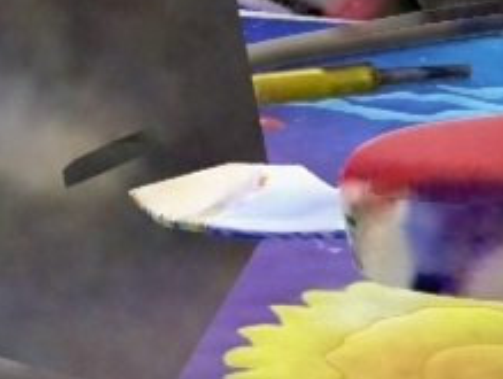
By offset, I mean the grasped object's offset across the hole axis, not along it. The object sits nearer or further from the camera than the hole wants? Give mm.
Further, 1.0 mm.

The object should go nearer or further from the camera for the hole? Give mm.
Nearer, 1.0 mm.

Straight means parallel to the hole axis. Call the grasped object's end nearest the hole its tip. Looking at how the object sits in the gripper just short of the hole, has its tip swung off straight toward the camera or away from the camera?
Its tip has swung 4° toward the camera.

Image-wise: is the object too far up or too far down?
Too far down

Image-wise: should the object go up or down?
Up

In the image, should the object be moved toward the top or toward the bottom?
Top
